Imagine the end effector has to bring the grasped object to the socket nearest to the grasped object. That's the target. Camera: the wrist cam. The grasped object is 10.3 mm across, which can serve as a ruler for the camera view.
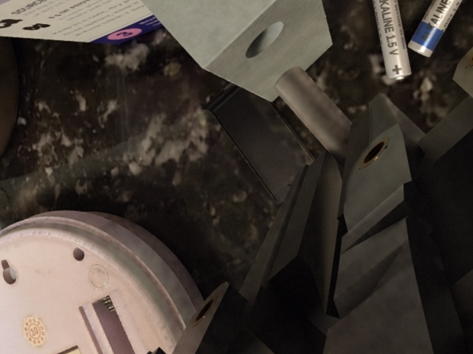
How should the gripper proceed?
Swing the grasped object's tail end 6° away from the viewer, pivoting on its leading end. Shift the grasped object 0.0029 m to the right and 0.0028 m toward the viewer. Then push it straight in.
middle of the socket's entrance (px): (264, 40)
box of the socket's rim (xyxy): [245, 21, 283, 58]
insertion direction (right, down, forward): [-0.68, -0.71, 0.20]
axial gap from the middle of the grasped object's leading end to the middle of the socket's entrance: 0.0119 m
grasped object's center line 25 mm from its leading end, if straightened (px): (345, 138)
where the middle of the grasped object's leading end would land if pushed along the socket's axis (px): (259, 48)
